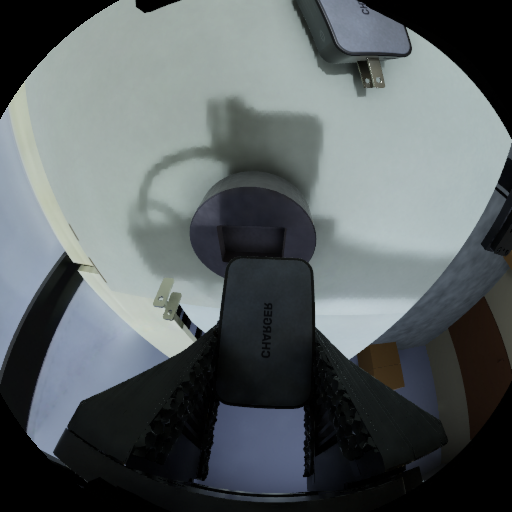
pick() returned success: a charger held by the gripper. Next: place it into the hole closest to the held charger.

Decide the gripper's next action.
Tilt the charger's rear end 17° towards the camera, pivoting on its leading end. Shift the charger 11.4 mm left and 9.6 mm away from the camera. Then push it straight in.

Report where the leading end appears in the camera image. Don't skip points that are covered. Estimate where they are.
[269, 269]

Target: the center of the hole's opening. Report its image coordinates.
[251, 246]

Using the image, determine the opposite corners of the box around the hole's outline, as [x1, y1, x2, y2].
[216, 225, 286, 264]

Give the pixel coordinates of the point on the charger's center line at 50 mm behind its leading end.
[264, 368]

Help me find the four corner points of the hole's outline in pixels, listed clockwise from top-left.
[216, 225], [286, 227], [282, 264], [222, 262]

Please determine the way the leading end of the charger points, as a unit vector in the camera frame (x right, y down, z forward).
[0.06, -0.88, 0.47]

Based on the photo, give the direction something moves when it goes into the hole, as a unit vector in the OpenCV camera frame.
[0.07, -0.70, 0.71]

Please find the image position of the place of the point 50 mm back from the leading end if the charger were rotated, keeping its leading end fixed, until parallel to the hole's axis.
[265, 365]

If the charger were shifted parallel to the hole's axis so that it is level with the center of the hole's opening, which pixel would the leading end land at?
[270, 236]

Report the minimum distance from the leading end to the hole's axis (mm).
14.9 mm
